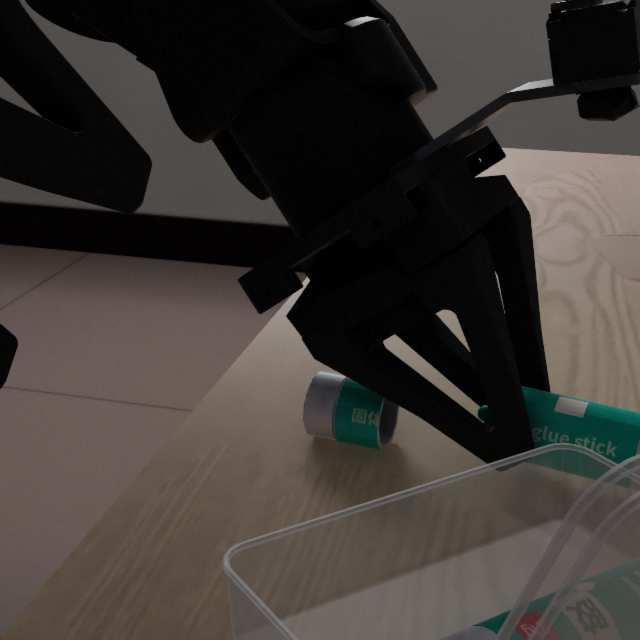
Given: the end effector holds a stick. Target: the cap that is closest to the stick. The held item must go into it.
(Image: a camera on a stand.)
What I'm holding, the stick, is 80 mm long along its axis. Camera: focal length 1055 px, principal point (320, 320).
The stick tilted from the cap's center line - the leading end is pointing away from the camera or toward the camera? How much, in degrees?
away, 0.3°
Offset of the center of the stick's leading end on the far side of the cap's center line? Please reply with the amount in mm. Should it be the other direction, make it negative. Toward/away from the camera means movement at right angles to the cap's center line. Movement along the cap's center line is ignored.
-1.9
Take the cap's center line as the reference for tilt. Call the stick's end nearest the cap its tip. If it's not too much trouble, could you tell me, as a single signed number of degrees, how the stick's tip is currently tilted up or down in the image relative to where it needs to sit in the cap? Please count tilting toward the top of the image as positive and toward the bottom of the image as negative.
+3.1°
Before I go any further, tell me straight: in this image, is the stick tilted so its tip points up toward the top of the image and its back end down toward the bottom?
Yes
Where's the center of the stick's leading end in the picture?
(477, 411)
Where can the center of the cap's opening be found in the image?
(388, 416)
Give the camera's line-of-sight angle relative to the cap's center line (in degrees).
74.1°
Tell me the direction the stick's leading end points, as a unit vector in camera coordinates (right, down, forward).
[-0.91, -0.19, 0.36]
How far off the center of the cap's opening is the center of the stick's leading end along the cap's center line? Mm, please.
31.8 mm
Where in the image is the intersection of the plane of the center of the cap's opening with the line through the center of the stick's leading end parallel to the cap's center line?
(390, 396)
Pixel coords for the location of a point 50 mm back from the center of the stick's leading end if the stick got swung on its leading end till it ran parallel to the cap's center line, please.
(625, 438)
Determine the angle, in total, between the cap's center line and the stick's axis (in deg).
3.1°
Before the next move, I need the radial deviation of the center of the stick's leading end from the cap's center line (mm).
7.5 mm
